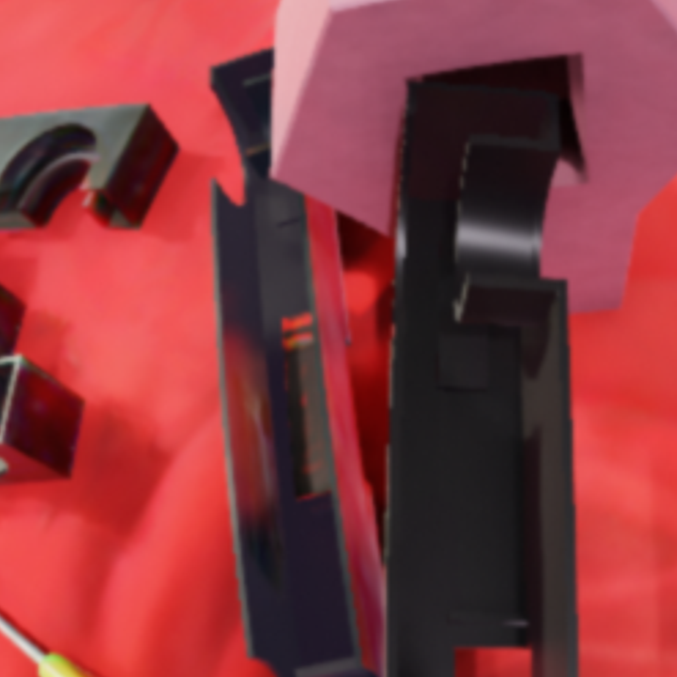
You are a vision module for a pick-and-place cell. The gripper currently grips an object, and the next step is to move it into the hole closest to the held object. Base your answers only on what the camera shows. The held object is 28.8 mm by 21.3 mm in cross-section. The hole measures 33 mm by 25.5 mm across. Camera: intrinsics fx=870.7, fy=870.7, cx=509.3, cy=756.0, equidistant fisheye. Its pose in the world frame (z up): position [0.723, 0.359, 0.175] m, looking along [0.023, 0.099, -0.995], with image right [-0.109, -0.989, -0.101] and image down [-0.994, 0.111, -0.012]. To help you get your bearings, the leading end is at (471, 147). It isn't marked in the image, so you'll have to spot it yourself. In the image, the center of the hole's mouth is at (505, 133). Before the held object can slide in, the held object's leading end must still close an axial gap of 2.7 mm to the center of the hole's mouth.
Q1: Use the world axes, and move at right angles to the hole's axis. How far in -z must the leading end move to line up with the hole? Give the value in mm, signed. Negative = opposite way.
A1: 0.7
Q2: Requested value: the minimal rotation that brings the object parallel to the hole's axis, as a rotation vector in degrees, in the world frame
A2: [0, -1, 6]
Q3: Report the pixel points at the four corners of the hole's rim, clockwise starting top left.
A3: (403, 78), (582, 52), (588, 183), (442, 203)
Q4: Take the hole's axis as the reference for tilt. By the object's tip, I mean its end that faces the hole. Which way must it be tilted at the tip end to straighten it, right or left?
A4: left
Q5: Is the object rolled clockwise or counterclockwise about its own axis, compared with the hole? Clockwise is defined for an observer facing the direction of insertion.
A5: Clockwise
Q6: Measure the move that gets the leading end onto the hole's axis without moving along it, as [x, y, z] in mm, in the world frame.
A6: [0.0, -5.4, -0.7]
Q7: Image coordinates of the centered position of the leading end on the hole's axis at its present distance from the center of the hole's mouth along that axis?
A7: (506, 145)
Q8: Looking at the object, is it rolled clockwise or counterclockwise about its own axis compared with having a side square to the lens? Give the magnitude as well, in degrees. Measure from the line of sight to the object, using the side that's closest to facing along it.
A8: 6° clockwise
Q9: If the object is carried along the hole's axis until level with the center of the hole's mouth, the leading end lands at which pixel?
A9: (470, 135)
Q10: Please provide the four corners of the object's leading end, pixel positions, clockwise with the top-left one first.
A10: (407, 81), (557, 92), (524, 205), (398, 197)
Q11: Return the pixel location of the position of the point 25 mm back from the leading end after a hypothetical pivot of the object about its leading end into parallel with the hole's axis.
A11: (487, 271)
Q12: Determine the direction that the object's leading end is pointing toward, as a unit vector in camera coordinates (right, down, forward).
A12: [-0.01, -1.00, 0.03]
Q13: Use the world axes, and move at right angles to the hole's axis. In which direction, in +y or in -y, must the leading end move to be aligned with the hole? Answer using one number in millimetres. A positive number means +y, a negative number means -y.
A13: -5.4
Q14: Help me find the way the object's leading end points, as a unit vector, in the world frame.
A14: [0.99, -0.10, -0.02]
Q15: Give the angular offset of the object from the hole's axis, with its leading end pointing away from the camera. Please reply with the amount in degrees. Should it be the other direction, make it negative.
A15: 1
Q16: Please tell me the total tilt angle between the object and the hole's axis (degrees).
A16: 6
